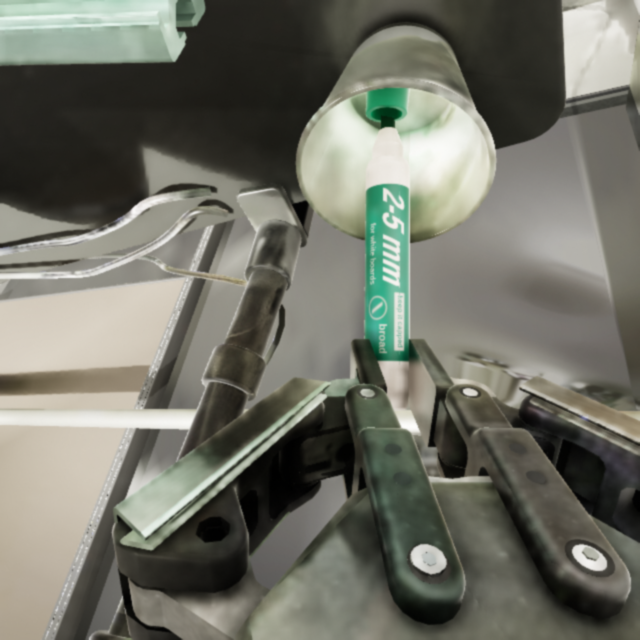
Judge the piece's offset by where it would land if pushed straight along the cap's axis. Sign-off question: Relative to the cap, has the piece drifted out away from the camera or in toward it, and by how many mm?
In toward the camera, 2.0 mm
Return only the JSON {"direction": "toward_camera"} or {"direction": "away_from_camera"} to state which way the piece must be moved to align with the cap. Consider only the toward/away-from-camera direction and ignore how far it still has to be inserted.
{"direction": "away_from_camera"}
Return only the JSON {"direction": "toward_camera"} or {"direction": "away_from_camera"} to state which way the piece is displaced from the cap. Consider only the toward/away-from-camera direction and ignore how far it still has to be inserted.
{"direction": "toward_camera"}
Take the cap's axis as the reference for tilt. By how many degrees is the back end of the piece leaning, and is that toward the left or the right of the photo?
2°, toward the right.
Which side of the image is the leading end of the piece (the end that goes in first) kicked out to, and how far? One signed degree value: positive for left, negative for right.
2°
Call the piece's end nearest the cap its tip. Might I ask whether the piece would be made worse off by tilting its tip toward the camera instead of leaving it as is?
No
